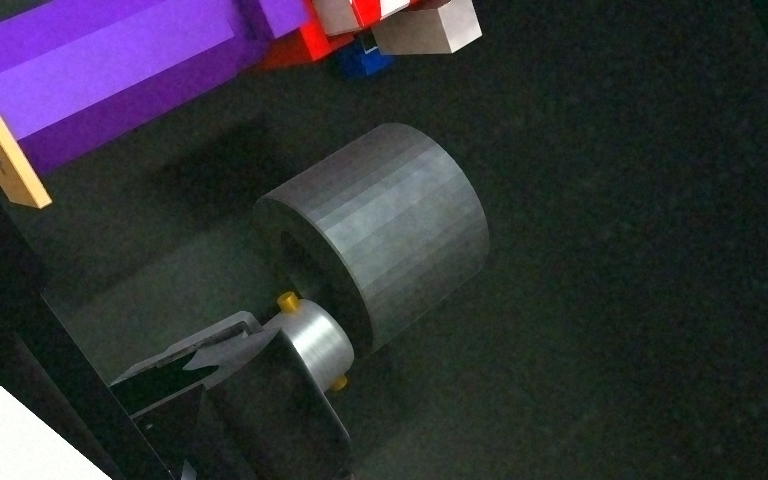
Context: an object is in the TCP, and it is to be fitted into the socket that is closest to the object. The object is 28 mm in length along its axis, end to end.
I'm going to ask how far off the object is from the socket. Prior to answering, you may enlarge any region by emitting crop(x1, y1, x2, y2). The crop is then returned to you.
crop(200, 70, 520, 390)
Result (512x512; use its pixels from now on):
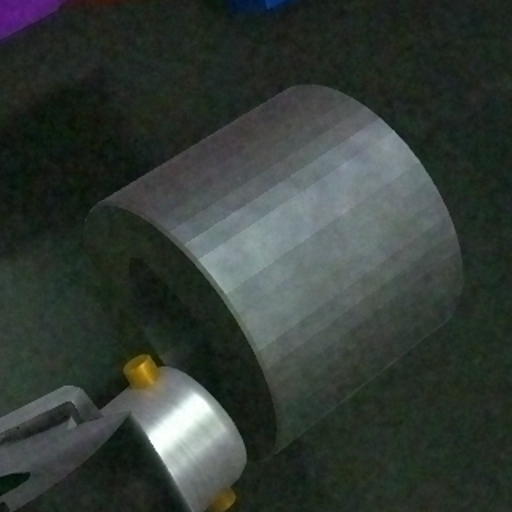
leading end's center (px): (201, 417)
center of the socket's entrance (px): (175, 337)
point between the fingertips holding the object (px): (89, 499)
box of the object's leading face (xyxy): [153, 362, 250, 470]
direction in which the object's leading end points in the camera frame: [0.68, -0.57, 0.46]
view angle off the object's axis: 70°
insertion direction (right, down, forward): [0.73, -0.51, 0.45]
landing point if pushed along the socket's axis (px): (250, 381)
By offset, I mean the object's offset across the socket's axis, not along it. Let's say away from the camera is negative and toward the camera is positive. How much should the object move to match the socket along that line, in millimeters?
-14.2 mm
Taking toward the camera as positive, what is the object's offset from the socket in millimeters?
14.2 mm
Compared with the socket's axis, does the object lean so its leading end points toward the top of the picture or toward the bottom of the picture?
up
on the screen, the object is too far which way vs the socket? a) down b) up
a
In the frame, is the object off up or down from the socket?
down
